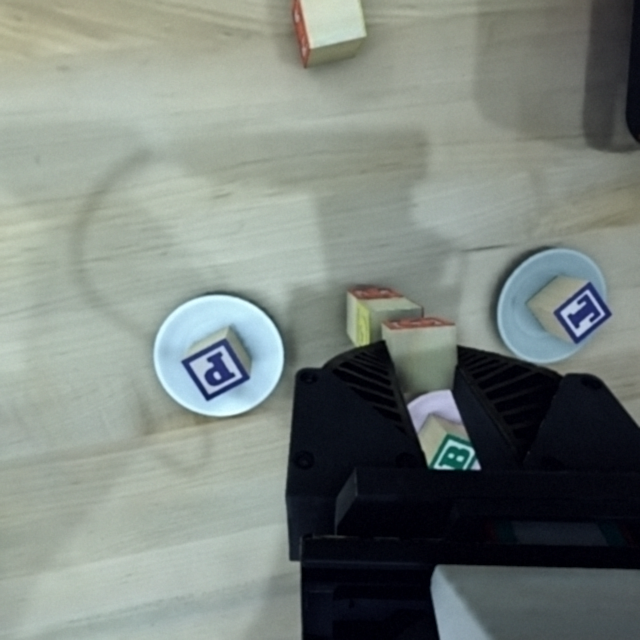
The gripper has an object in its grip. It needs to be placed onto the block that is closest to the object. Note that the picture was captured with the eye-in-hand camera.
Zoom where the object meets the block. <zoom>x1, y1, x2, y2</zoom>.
<zoom>340, 280, 470, 410</zoom>
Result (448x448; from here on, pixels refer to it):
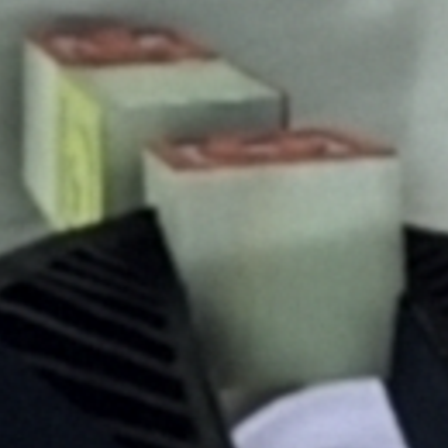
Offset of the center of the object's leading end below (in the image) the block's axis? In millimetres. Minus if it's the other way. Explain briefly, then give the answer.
Leading end at x=244, y=232, block at x=194, y=192
Gap along the axis ≈ 7.3 mm
Pushed straight on, it lands at x=228, y=218
Its miss has a component of 28.1 px toward the bottom of the picture
Scale that way ≈ 6.2 px/mm
Offset = 28.1 / 6.2 = 4.5 mm
Answer: +4.5
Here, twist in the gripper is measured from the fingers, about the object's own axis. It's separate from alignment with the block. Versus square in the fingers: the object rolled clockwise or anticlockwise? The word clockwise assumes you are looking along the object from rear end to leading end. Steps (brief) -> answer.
Across its leading end, its midline runs from x=239, y=134 to x=249, y=330
Square in the fingers, that would run from x=249, y=133 to x=239, y=330
So it's rolled about 6° anticlockwise
Answer: Anticlockwise
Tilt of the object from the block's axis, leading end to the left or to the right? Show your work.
Leading end at x=244, y=232
20 mm back along its center line: x=276, y=259
If it were straight, that would be at x=294, y=276
The difference has a component of 18.3 px to the left
At about 7.04 px/mm, that's 18.3 / 7.04 = 2.6 mm
Its rear end leans asin(2.6 / 20) = 7° that way, so its leading end points to the right
Answer: Right
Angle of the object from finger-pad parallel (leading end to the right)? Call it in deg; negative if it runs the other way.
0
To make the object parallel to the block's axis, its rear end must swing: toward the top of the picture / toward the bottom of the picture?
Down
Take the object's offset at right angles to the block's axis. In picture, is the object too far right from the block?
Yes
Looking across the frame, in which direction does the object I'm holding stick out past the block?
To the right.
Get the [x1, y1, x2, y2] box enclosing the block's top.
[99, 95, 289, 286]
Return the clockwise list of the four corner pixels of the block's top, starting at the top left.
x=99, y=108, x=289, y=95, x=284, y=271, x=101, y=286
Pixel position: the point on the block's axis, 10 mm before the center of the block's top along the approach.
x=215, y=210
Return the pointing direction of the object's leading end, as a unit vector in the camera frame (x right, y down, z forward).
[0.01, -0.11, 0.99]
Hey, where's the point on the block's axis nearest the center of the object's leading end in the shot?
x=209, y=205
